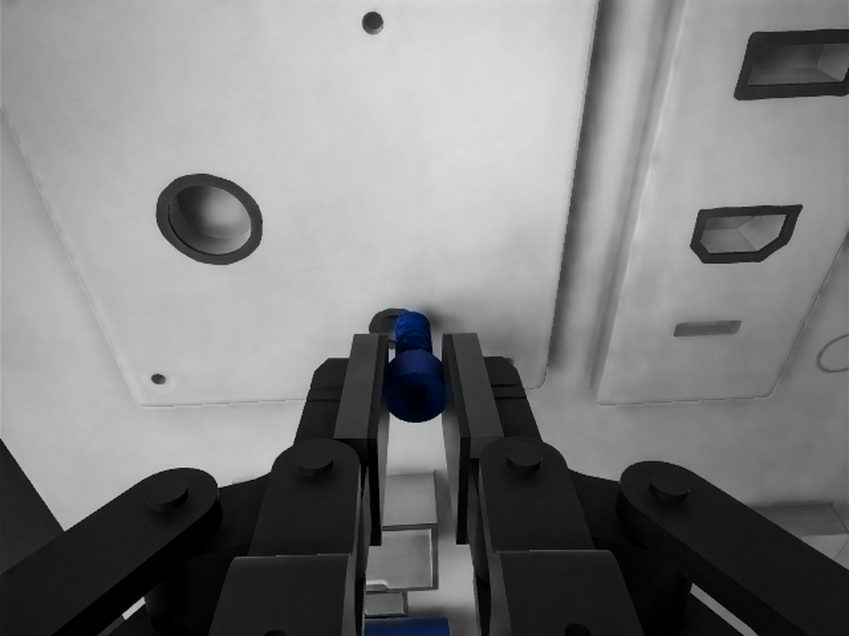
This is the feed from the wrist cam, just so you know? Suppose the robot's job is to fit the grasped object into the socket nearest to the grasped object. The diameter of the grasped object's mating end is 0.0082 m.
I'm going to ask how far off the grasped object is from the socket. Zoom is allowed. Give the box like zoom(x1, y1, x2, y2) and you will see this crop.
zoom(280, 230, 490, 440)
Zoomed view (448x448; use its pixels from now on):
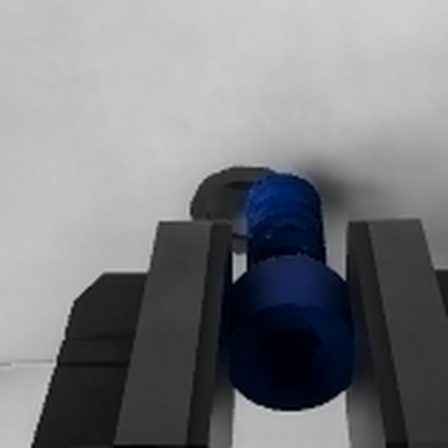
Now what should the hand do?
Tilt the grasped object's rear end 8° further from the camera, pivoting on its leading end. Shift the grasped object 4.4 mm to the left and 4.3 mm further from the camera. Then slide it straight in.
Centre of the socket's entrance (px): (245, 210)
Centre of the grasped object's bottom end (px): (283, 203)
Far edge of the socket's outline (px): (246, 239)
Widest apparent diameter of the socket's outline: 76 px
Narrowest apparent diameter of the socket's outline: 58 px
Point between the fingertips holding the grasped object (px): (291, 343)
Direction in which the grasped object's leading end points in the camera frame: [-0.04, -0.51, 0.86]
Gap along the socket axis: 4.2 mm
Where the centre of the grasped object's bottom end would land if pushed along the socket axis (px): (282, 179)
